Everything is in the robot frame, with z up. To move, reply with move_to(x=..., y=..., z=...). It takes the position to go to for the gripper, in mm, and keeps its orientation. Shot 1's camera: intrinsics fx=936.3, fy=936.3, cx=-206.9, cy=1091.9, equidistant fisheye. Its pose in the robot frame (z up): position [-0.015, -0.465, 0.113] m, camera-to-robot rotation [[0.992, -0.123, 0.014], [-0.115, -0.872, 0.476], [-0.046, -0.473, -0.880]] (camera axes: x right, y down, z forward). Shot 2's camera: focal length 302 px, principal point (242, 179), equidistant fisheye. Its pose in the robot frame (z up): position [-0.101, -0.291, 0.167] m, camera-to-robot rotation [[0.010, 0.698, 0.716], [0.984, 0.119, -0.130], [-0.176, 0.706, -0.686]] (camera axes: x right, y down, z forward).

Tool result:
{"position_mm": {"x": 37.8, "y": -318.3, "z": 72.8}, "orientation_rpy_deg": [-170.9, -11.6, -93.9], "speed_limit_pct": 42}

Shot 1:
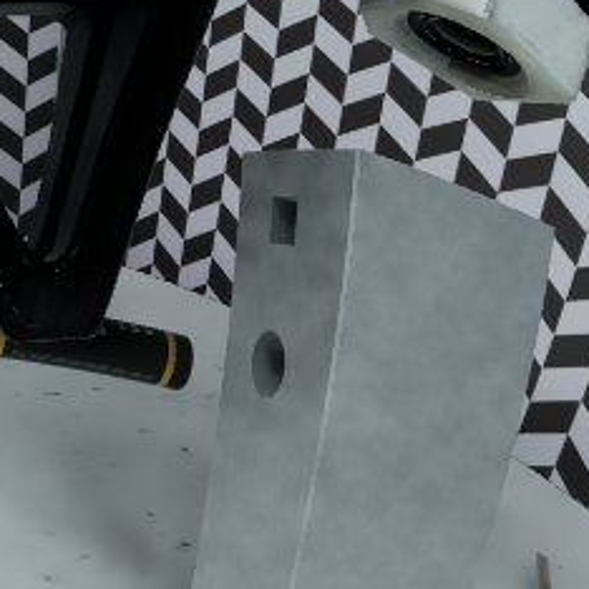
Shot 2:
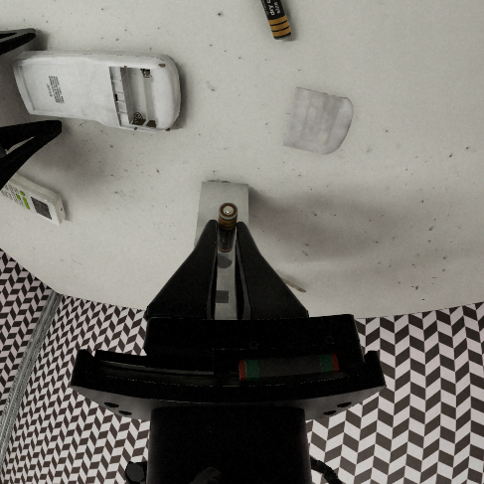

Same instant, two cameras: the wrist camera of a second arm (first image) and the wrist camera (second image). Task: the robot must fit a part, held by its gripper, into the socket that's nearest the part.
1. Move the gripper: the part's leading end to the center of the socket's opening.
move_to(x=51.8, y=-319.9, z=75.6)
